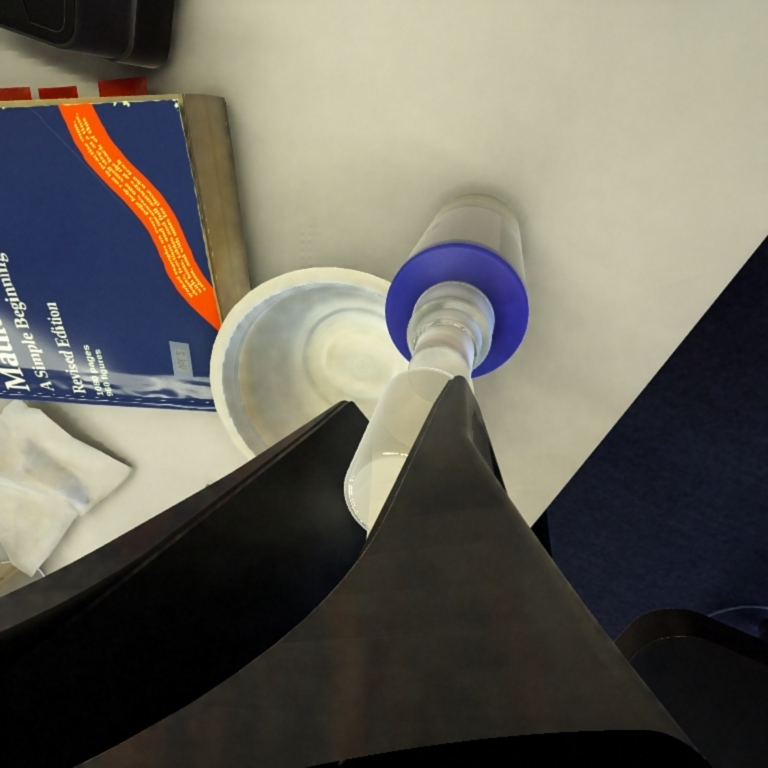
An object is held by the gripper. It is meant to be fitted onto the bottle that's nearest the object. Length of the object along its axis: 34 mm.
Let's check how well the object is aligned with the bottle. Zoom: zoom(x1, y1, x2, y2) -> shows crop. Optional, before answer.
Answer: zoom(340, 300, 510, 470)
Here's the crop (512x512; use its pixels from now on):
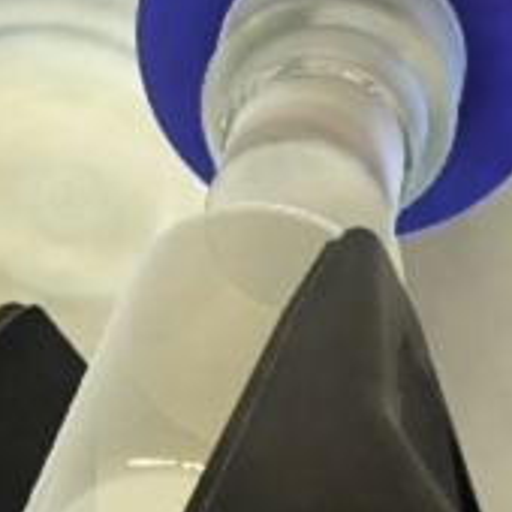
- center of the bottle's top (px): [296, 230]
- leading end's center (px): [260, 332]
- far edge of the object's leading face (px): [230, 449]
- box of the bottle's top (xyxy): [201, 141, 392, 315]
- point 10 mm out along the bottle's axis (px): [283, 280]
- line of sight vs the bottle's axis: 25.7°
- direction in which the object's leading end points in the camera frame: [0.21, -0.43, 0.88]
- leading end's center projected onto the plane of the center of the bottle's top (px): [293, 209]
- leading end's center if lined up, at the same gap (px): [263, 356]
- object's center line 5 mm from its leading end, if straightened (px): [252, 364]
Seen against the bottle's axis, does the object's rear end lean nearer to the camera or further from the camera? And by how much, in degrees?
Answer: 0.3° further
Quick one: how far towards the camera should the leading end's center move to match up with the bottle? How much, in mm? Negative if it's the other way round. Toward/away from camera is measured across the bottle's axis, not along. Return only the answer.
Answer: -1.9
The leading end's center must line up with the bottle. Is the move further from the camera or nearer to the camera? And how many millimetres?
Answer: 1.9 mm further
